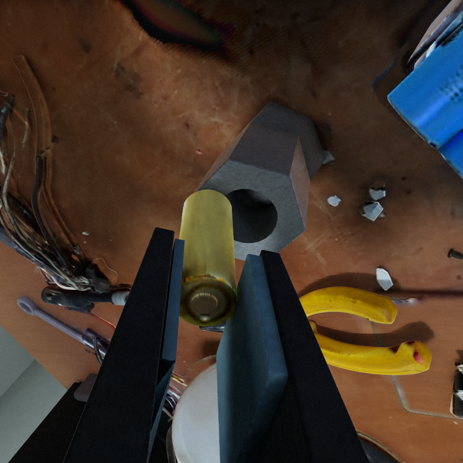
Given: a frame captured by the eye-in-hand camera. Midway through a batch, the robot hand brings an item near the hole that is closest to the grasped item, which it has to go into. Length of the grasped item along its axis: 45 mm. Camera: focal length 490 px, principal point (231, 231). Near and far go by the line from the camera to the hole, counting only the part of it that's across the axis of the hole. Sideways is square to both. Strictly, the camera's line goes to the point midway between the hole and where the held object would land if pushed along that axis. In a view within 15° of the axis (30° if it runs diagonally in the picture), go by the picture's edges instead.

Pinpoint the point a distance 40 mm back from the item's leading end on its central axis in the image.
(204, 289)
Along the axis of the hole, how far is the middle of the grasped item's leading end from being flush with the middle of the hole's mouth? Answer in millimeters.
4.4 mm
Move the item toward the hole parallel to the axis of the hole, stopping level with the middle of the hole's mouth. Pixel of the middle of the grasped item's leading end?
(210, 202)
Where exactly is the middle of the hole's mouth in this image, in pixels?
(246, 215)
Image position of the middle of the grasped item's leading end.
(207, 208)
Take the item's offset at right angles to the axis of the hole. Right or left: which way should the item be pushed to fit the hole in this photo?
It should be pushed to the right.
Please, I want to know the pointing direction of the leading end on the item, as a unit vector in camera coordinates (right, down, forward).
[-0.03, -0.49, 0.87]
